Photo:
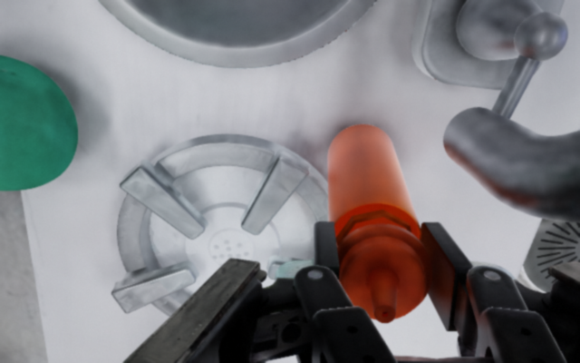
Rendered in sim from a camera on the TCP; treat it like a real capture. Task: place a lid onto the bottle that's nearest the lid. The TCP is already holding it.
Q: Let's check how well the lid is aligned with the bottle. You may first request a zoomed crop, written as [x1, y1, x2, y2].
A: [280, 143, 500, 363]
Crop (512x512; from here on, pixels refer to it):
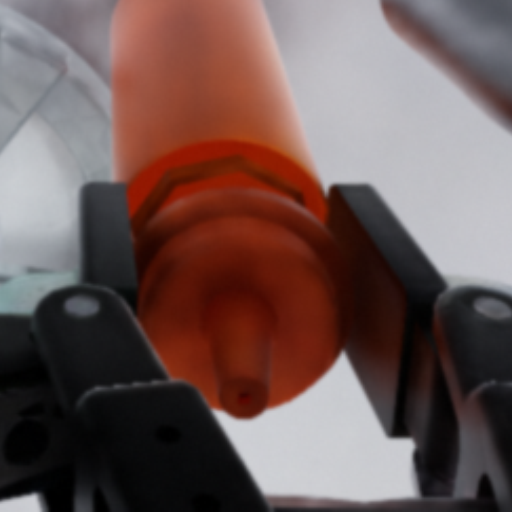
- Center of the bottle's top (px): (222, 244)
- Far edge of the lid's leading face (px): (261, 392)
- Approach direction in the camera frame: [0.01, -0.43, 0.90]
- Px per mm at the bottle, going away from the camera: 5.2
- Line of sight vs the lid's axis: 25 deg
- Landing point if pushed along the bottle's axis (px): (224, 263)
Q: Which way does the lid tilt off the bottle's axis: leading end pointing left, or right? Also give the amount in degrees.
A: Right, 1 deg
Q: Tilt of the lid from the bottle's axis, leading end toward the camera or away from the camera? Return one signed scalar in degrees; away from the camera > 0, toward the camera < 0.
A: 13
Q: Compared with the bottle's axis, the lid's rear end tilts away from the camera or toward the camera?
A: Toward
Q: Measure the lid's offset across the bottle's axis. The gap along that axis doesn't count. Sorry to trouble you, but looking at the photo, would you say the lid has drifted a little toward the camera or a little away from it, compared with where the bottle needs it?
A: away
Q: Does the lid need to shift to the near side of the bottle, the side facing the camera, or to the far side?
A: near
